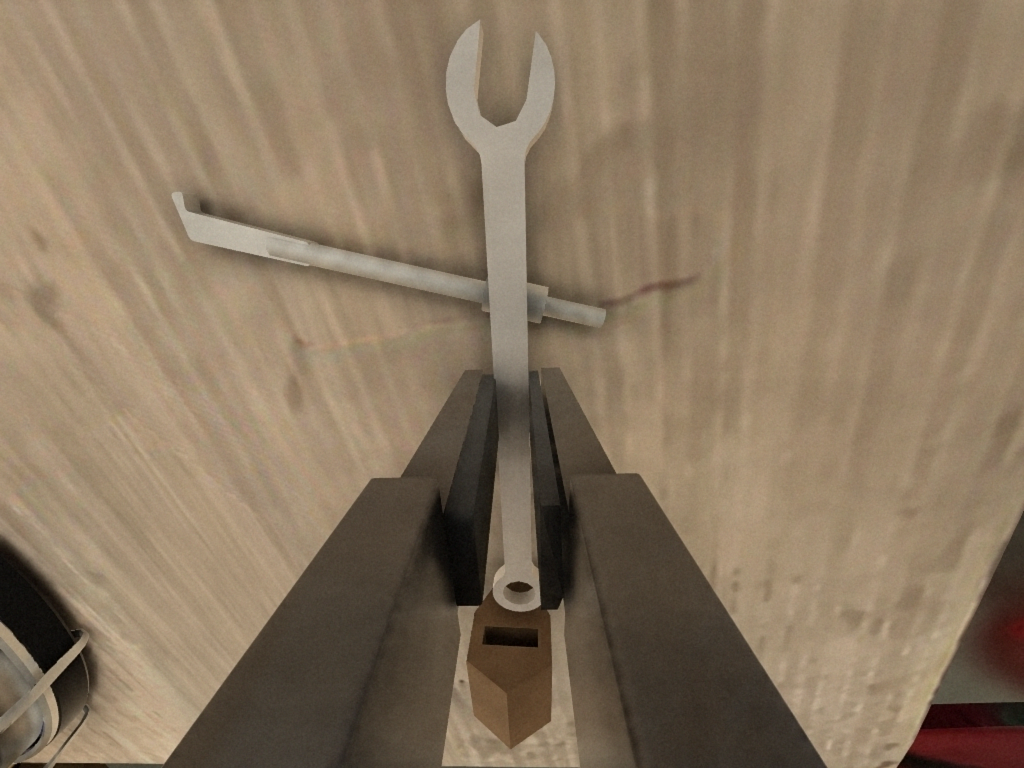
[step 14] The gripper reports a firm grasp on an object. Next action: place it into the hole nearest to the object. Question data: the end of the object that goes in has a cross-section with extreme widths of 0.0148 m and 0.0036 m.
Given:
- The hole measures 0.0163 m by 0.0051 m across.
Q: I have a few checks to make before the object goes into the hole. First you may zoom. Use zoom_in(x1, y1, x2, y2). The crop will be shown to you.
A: zoom_in(380, 410, 660, 690)
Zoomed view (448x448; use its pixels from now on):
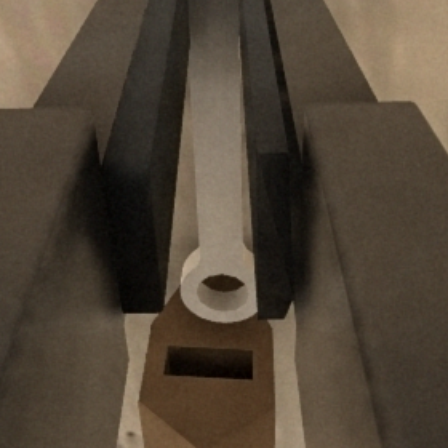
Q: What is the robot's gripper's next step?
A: Move the object 3.3 mm left and 1.8 mm closer to the camera. Then slide it straight in.
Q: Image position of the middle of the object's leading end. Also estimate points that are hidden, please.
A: (224, 312)
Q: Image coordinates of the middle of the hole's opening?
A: (208, 362)
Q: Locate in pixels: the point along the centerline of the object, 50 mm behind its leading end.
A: (213, 77)
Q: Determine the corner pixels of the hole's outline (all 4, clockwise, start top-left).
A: (167, 345), (252, 350), (252, 380), (163, 375)
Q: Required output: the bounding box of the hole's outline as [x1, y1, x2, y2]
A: [163, 345, 252, 380]
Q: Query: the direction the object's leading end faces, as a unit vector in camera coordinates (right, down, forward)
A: [0.04, 0.93, 0.36]
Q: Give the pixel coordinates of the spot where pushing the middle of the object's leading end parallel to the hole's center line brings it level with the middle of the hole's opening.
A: (225, 350)
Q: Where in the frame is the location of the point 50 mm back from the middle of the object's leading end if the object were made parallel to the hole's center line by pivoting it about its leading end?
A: (215, 83)
